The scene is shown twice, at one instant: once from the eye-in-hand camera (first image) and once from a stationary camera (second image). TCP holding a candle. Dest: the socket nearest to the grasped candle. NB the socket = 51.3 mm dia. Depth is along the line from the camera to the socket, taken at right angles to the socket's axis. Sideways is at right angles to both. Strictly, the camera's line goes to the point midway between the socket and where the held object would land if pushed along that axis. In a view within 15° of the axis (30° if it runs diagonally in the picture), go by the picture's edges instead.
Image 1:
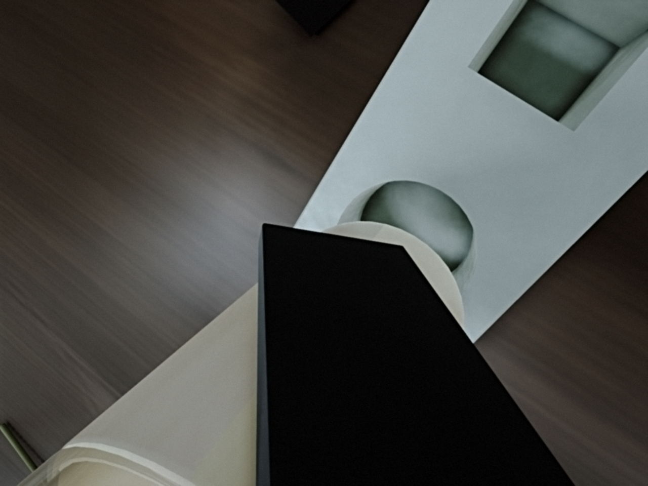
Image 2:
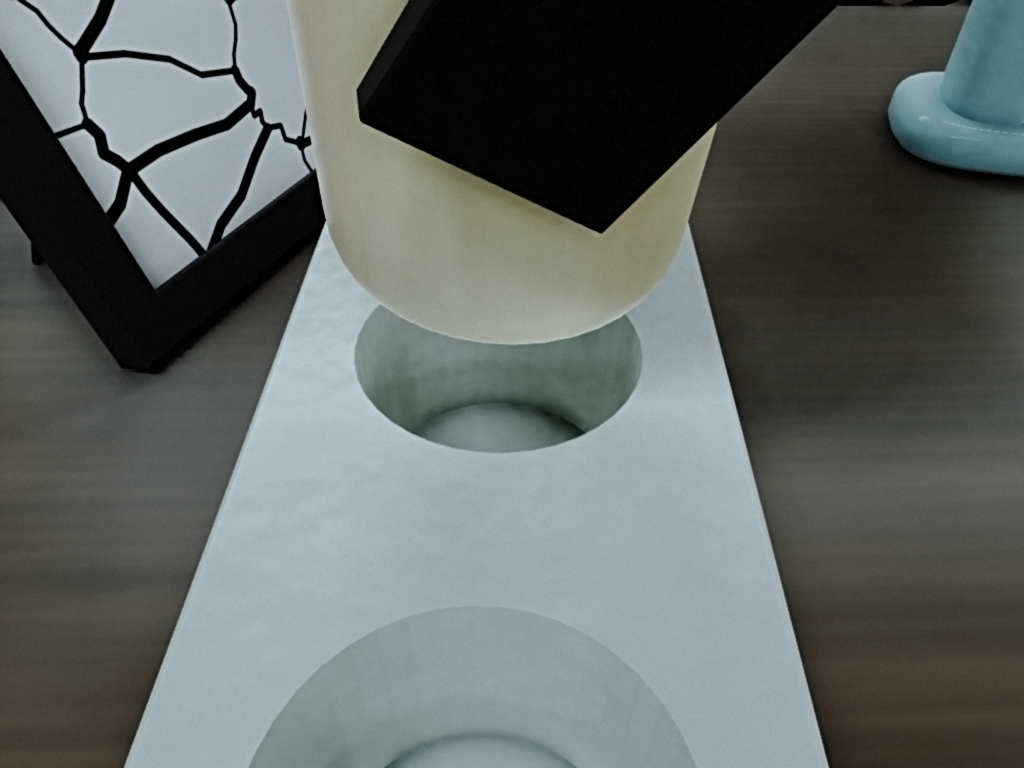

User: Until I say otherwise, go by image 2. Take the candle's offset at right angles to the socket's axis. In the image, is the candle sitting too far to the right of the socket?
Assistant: Yes
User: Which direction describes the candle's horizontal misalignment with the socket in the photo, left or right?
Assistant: Right
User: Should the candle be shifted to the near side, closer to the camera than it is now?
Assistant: No
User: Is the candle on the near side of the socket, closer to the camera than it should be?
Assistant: Yes
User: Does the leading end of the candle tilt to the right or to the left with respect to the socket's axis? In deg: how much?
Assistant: 2 degrees left
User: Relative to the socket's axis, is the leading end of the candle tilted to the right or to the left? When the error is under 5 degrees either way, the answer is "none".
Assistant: none
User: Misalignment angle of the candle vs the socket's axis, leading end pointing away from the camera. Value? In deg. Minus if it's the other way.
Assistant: 10
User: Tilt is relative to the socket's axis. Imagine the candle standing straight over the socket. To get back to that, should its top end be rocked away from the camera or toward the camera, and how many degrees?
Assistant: Away from the camera, 10 degrees.
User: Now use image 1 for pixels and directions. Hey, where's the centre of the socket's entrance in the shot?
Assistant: (400, 251)
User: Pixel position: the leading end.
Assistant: (371, 300)
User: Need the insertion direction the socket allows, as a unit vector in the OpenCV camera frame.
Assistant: [0.35, -0.22, 0.91]
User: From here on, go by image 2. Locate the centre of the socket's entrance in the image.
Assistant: (498, 345)
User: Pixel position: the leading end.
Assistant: (505, 219)
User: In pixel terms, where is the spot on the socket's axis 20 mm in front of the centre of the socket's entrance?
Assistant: (499, 252)
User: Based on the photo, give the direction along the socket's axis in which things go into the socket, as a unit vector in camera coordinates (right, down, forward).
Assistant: [-0.01, 0.73, 0.68]
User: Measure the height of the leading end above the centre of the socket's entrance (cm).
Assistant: 3.08
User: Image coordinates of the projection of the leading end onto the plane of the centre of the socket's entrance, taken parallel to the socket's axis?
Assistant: (503, 374)
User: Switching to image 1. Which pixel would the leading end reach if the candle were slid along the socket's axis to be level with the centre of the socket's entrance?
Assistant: (390, 269)
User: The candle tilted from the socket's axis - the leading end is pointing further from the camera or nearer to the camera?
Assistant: Nearer
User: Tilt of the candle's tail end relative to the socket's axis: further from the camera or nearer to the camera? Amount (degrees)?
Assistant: 10 degrees further
